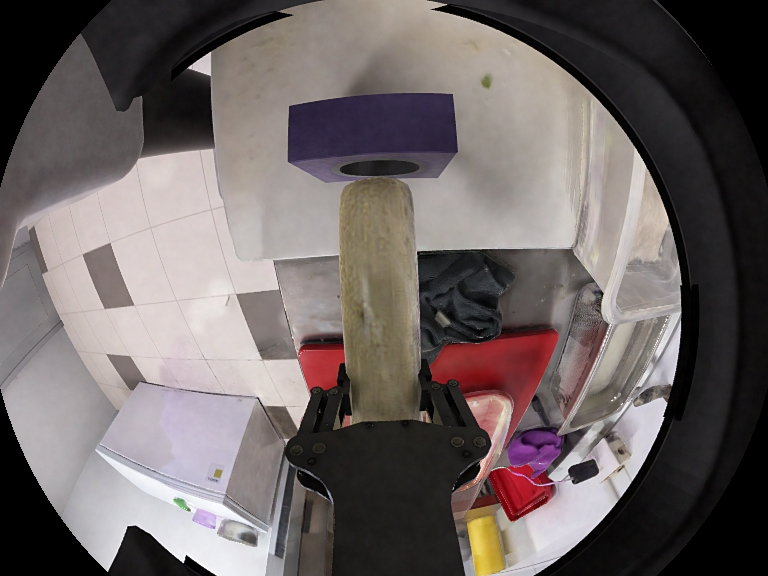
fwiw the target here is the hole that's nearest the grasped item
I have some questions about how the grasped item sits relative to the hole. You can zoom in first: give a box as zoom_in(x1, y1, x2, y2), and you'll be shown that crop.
zoom_in(190, 90, 560, 460)
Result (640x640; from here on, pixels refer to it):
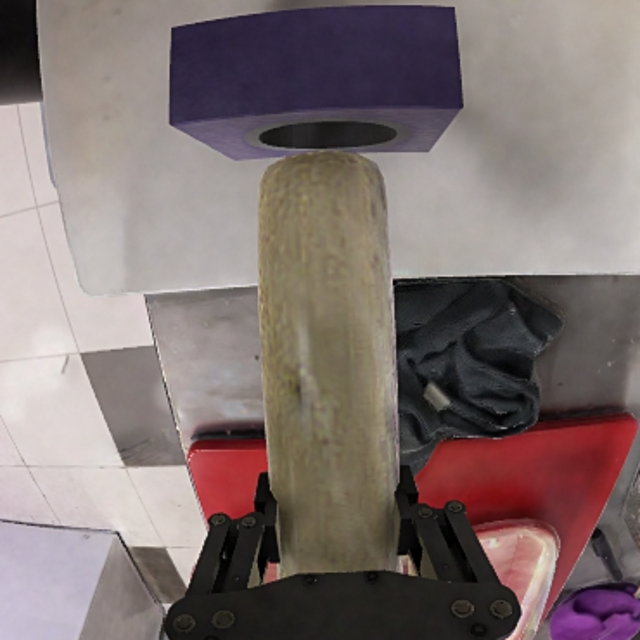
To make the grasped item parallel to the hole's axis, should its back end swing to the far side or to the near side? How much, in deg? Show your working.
If it were straight, the grasped item would be seen about 81° from end-on
It's seen about 68° from end-on
Its back end leans 81 - 68 = 13° to the near side, so its leading end points to the far side
Final answer: far side, 13°
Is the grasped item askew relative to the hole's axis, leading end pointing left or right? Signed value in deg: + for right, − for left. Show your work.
Leading end at (321, 164)
50 mm back along its center line: (327, 301)
If it were straight, that would be at (326, 301)
The difference has a component of 0.9 px right
At about 2.81 px/mm, that's 0.9 / 2.81 = 0.3 mm
Its back end leans asin(0.3 / 50) = 0° that way
Final answer: 0
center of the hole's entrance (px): (327, 136)
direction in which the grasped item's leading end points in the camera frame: [-0.04, -1.00, 0.00]
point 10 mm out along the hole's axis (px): (328, 163)
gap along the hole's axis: 10.4 mm
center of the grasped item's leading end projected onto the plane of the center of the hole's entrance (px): (320, 137)
